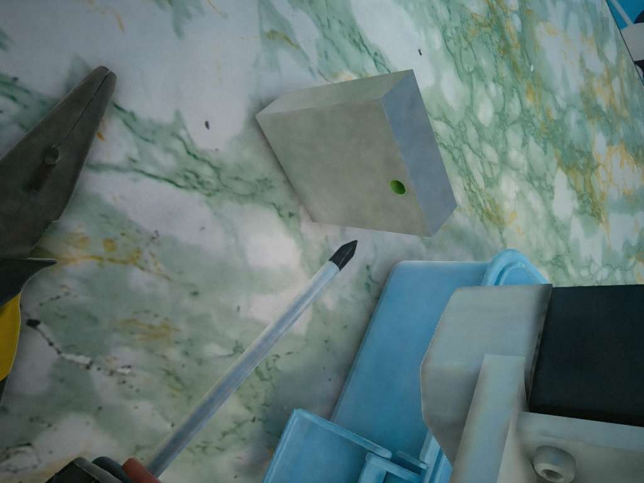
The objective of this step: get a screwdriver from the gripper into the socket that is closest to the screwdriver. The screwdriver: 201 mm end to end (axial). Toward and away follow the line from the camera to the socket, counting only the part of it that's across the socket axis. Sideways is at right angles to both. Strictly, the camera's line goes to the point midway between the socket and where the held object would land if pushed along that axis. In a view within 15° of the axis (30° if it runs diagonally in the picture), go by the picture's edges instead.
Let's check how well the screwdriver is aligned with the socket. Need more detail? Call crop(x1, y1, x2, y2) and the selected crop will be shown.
crop(310, 160, 470, 320)
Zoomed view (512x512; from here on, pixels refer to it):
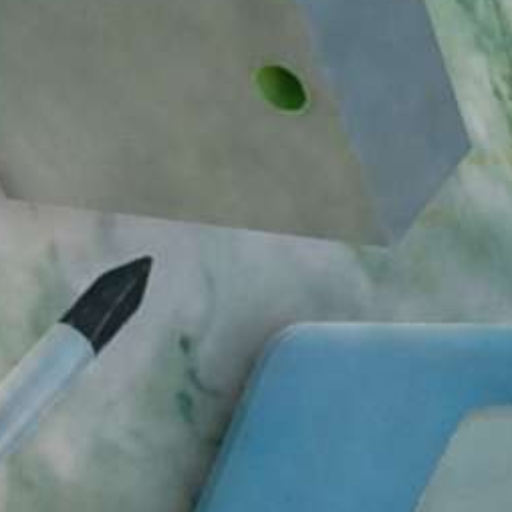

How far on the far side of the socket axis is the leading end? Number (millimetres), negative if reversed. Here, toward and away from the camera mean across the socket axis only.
11.3

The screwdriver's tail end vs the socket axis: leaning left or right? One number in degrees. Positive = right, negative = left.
-1
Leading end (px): (149, 258)
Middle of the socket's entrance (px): (280, 88)
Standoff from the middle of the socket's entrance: 23.0 mm
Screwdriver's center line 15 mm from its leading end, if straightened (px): (74, 343)
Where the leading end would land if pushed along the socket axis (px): (253, 140)
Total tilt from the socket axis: 1°
